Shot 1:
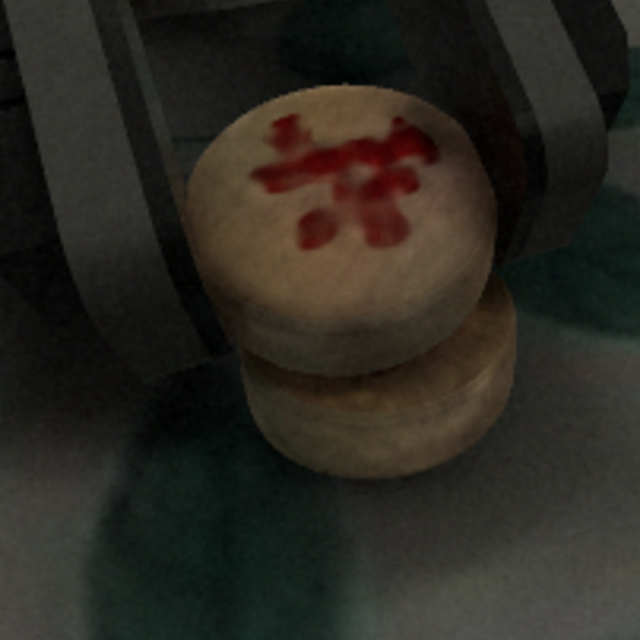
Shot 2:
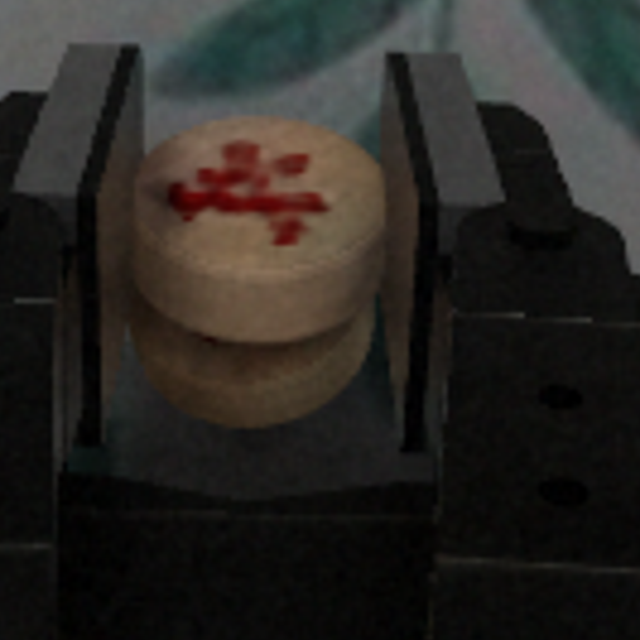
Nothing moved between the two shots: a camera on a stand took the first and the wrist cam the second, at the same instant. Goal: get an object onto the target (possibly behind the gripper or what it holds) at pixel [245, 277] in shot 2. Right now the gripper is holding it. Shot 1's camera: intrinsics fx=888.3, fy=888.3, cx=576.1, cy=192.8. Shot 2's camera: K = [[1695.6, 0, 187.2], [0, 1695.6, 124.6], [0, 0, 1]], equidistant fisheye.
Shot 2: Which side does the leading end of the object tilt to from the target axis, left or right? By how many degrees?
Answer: left, 8°
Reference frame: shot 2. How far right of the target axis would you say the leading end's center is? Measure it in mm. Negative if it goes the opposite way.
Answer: +1.4
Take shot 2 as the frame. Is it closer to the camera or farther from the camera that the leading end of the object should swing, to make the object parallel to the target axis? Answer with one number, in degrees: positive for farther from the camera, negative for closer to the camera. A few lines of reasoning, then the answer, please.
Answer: If it were straight, the object would be seen about 35° from end-on
It's seen about 51° from end-on
Its tail end leans 51 - 35 = 16° farther from the camera, so its leading end points closer to the camera
Final answer: +16
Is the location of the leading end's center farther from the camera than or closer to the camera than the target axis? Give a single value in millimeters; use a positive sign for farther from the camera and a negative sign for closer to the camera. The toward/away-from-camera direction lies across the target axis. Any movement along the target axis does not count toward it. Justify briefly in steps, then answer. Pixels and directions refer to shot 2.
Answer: Shot 2: leading end at [258, 264], target at [245, 277]
Shot 1: leading end at [351, 254], target at [380, 307]
Let g be the gap along the axis, d the offset away from shot 2's camera, and s the offset to the right in shot 2
s ≈ 1.4 mm
In shot 2 it looks 1.0 mm out along the axis: 0.57 g + 0.82 d - 0.01 s = 1.0
In shot 1 it looks 4.9 mm out along the axis: 0.74 g - 0.61 d - 0.27 s = 4.9
Solving: g = 5.2 mm, d = -2.4 mm
Final answer: -2.4
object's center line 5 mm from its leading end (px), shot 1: [347, 220]
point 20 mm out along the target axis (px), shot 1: [370, 116]
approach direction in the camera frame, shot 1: [-0.09, 0.82, 0.57]
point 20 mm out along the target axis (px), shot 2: [224, 151]
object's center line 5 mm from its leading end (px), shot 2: [259, 223]
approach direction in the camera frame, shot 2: [0.12, 0.63, 0.76]
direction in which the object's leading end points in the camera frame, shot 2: [0.01, 0.83, 0.56]
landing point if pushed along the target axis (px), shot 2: [263, 294]
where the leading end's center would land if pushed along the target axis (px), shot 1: [355, 297]
